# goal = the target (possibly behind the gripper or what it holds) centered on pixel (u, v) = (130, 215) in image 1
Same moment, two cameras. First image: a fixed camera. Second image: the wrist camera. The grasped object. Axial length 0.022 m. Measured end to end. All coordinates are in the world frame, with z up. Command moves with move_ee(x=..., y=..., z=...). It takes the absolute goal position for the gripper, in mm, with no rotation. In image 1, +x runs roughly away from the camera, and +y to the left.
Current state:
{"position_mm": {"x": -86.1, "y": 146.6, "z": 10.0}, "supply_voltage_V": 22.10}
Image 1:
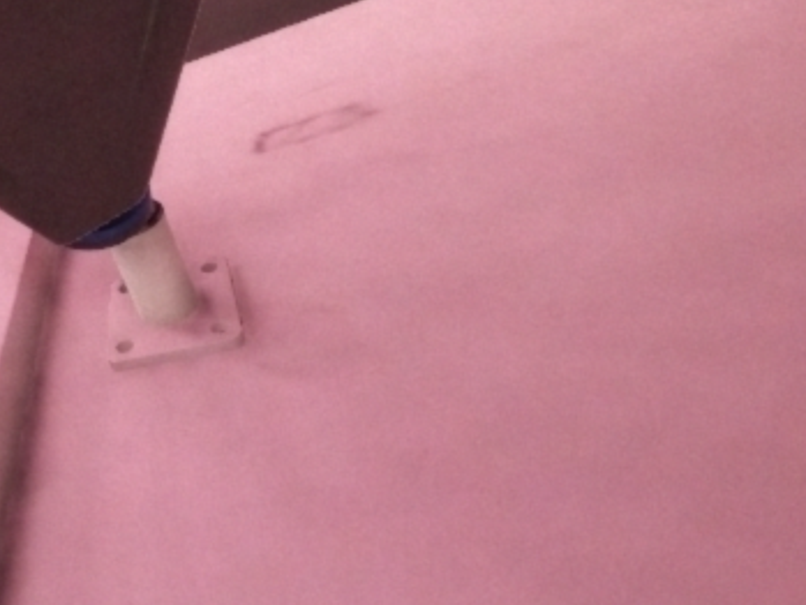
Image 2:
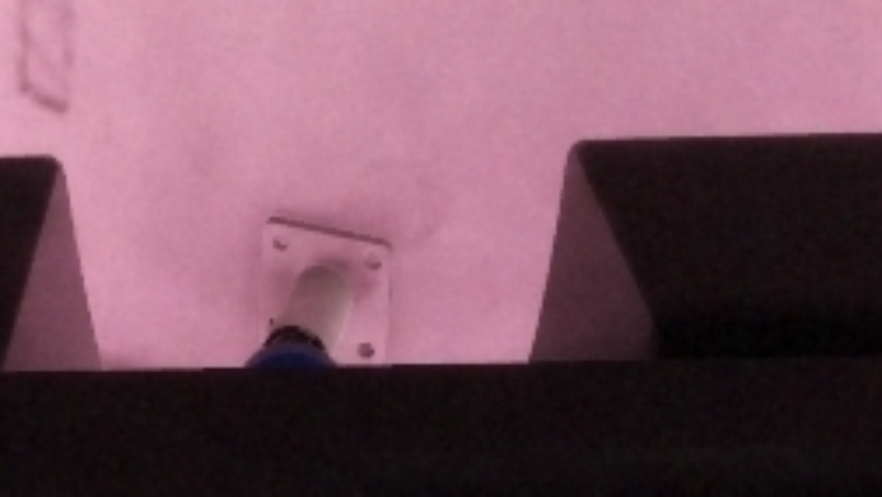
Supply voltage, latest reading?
22.10 V
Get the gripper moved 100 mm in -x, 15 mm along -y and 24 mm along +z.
move_ee(x=-186.1, y=131.6, z=34.0)
